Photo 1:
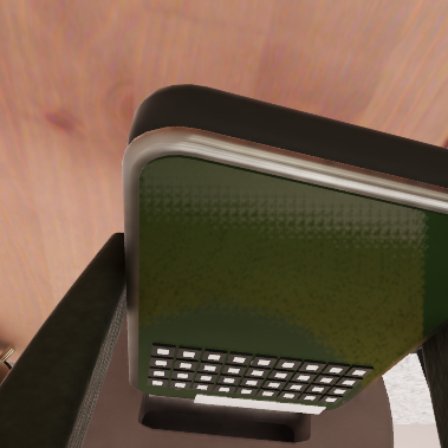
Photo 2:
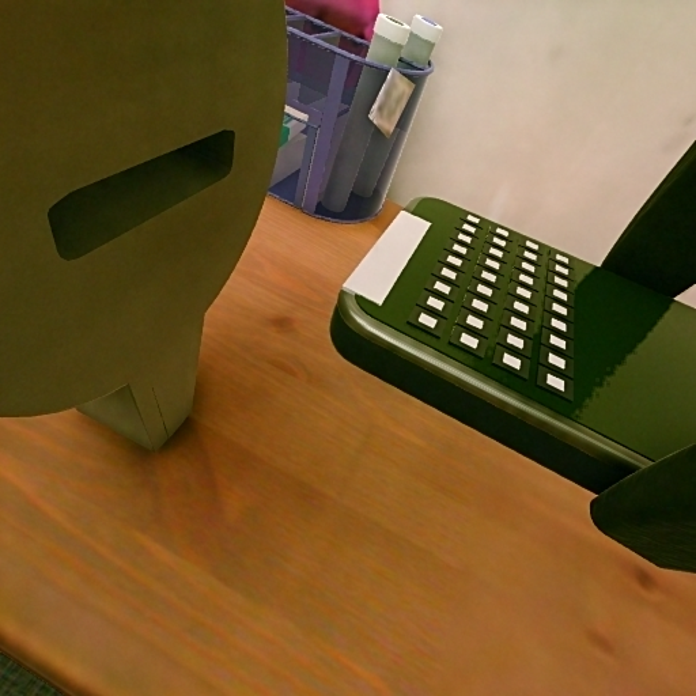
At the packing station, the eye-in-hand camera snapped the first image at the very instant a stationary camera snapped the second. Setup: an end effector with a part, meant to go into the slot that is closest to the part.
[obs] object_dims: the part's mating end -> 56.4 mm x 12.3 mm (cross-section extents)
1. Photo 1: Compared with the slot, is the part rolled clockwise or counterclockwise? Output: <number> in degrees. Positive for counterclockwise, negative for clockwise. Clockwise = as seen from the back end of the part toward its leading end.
1
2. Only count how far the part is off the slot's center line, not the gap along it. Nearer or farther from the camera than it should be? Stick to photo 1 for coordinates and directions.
nearer
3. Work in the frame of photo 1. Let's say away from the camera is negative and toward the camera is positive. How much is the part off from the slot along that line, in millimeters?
+6.5 mm
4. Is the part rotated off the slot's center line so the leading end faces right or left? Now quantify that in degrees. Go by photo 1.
1 degree left
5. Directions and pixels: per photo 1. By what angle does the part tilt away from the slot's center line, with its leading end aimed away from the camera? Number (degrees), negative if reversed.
1
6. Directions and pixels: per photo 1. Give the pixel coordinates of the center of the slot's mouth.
(227, 414)
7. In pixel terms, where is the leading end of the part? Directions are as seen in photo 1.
(240, 385)
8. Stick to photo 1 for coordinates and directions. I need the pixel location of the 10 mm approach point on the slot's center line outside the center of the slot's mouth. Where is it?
(230, 405)
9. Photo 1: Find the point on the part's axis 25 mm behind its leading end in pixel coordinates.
(255, 353)
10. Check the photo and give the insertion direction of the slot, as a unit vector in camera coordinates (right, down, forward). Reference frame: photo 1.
[-0.20, 0.61, 0.77]
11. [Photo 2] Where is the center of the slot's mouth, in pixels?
(163, 184)
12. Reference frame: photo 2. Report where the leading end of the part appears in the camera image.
(372, 253)
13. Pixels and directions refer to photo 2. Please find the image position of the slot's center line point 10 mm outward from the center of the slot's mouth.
(201, 202)
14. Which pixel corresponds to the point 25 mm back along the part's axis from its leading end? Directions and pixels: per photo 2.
(482, 304)
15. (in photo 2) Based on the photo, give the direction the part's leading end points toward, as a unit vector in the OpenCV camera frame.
[-0.89, -0.44, 0.09]
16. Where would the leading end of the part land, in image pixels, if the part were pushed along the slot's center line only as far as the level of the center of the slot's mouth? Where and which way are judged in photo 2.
(166, 154)
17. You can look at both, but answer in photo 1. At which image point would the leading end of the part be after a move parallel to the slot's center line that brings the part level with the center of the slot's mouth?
(220, 434)
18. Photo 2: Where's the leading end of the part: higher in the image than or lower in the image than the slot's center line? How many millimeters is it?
6.1 mm higher
